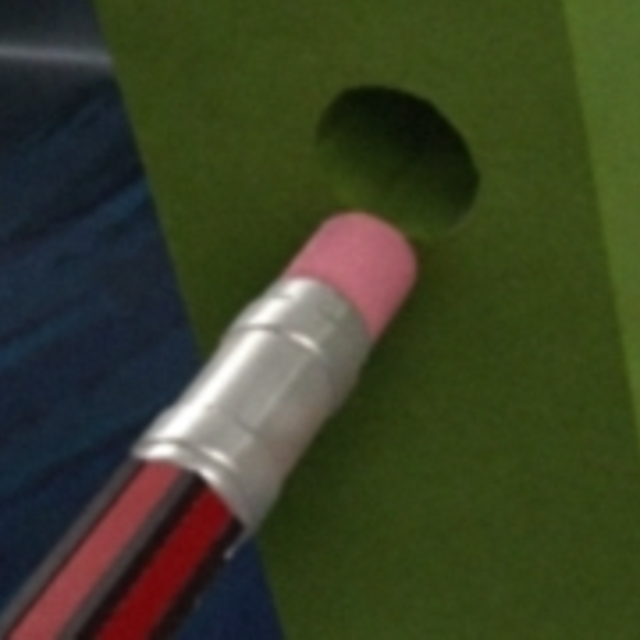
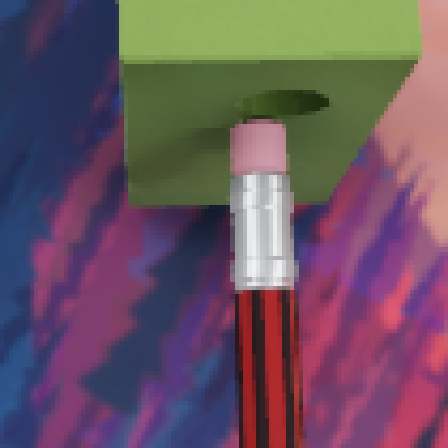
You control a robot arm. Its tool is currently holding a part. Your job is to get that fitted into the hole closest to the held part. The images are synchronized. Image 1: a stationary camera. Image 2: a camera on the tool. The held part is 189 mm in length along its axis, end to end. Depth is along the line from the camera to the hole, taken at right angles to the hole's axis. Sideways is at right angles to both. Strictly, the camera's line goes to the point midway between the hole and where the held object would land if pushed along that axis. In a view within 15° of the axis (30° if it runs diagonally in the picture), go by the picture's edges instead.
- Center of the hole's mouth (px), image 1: [395, 164]
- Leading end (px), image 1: [371, 250]
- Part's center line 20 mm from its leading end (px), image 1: [199, 482]
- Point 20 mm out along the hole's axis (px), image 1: [217, 370]
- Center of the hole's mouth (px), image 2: [283, 103]
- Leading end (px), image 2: [257, 125]
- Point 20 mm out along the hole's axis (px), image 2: [291, 258]
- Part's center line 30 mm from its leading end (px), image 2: [268, 354]
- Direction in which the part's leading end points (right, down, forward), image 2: [-0.04, -0.98, 0.20]
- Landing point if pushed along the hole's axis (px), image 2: [257, 118]
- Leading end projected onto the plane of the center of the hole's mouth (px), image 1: [378, 243]
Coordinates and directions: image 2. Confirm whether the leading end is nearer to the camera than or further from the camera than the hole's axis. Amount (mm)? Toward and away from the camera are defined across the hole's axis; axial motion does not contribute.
Further, 6.1 mm
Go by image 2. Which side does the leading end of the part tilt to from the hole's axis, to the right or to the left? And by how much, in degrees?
Right, 0.2°
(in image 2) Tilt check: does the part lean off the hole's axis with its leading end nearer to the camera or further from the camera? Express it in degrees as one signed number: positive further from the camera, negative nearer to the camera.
-2.9
